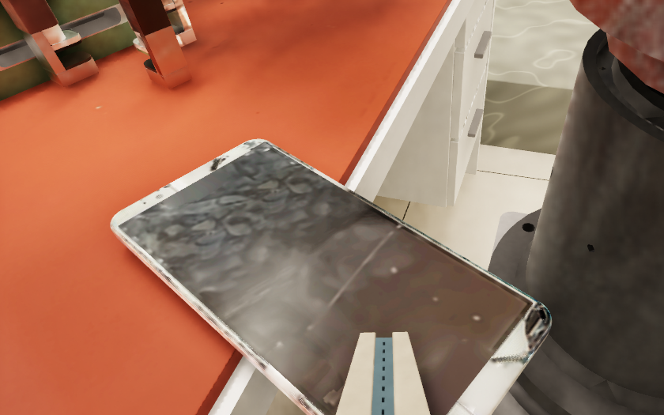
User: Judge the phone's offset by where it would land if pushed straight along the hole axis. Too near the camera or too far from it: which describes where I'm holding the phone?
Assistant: Too near the camera.
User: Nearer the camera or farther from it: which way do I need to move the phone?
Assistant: Farther from it.
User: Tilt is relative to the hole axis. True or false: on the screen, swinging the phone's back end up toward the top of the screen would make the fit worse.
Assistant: False
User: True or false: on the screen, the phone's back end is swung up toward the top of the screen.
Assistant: False
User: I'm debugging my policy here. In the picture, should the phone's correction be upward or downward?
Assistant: Upward
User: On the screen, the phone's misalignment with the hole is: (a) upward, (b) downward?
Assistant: (b) downward
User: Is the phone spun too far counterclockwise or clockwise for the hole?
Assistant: Clockwise
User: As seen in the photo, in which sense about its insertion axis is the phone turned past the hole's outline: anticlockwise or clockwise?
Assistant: clockwise
